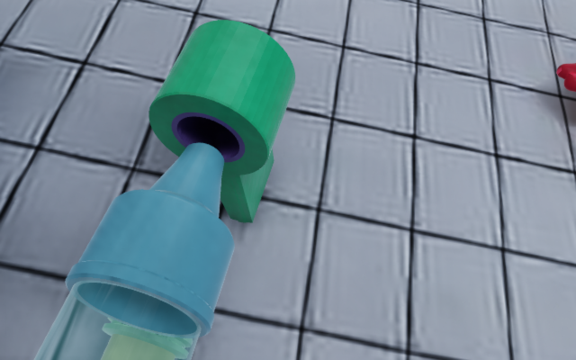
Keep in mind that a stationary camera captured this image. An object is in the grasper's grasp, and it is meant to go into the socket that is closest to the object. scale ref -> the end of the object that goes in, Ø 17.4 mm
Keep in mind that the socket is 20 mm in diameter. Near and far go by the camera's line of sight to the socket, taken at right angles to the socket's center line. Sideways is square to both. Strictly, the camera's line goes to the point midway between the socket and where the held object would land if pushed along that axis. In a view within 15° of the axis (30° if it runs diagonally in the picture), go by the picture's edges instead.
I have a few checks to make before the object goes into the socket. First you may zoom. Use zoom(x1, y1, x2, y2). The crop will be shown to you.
zoom(50, 60, 300, 310)
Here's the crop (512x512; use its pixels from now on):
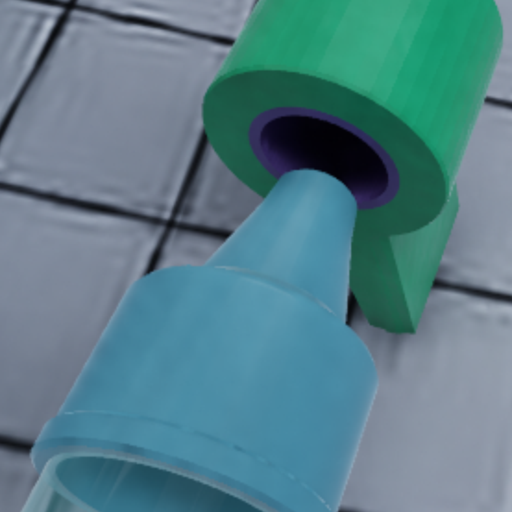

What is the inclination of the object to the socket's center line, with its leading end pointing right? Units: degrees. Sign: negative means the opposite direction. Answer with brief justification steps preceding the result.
Leading end at [320, 192]
30 mm back along its center line: [239, 376]
If it were straight, that would be at [235, 380]
The difference has a component of 2.3 px right
At about 8.2 px/mm, that's 2.3 / 8.2 = 0.3 mm
Its rear end leans asin(0.3 / 30) = 1° that way, so its leading end points left
Final answer: -1

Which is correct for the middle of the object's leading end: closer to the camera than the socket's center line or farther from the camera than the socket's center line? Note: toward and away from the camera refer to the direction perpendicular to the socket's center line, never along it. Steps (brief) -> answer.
Leading end at [320, 192], socket at [324, 161]
Gap along the axis ≈ 7.4 mm
Pushed straight in, it lands at [338, 152]
Its miss has a component of 14.3 px closer to the camera
Scale that way ≈ 3.7 px/mm
Offset = 14.3 / 3.7 = 3.9 mm
Final answer: closer

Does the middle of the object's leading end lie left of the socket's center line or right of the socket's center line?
right

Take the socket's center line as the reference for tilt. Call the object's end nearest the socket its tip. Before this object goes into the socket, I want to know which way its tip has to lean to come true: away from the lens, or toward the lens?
Toward the lens

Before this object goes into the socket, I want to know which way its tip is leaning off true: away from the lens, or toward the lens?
Away from the lens
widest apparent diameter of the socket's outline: 137 px
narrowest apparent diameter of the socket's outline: 72 px
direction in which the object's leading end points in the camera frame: [0.23, -0.79, 0.57]
